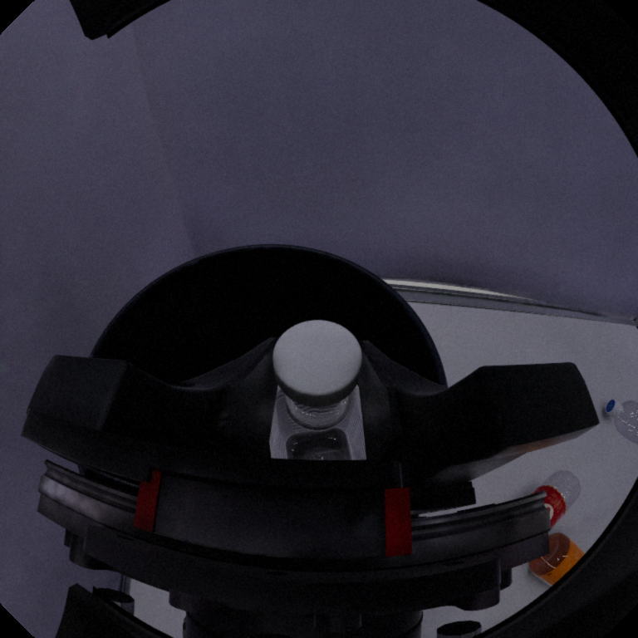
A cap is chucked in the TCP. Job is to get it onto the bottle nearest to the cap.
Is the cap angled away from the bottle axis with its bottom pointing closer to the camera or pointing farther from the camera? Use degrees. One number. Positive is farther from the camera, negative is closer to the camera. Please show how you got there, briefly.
If it were straight, the cap would be seen about 29° from end-on
It's seen about 31° from end-on
Its top leans 31 - 29 = 2° farther from the camera, so its bottom points closer to the camera
Answer: -2

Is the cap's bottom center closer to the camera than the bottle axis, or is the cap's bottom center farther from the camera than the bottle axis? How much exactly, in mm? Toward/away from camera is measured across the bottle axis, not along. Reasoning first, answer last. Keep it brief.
Bottom at x=317, y=368, bottle at x=316, y=387
Gap along the axis ≈ 32.1 mm
Pushed straight on, it lands at x=318, y=395
Its miss has a component of 7.9 px closer to the camera
Scale that way ≈ 1.6 px/mm
Offset = 7.9 / 1.6 = 4.9 mm
Answer: closer, 4.9 mm

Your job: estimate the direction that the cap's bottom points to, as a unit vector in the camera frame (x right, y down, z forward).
[0.01, 0.64, 0.76]

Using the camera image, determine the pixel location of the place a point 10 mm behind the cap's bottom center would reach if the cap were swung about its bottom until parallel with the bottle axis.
x=317, y=357

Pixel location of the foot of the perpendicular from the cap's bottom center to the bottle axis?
x=315, y=359
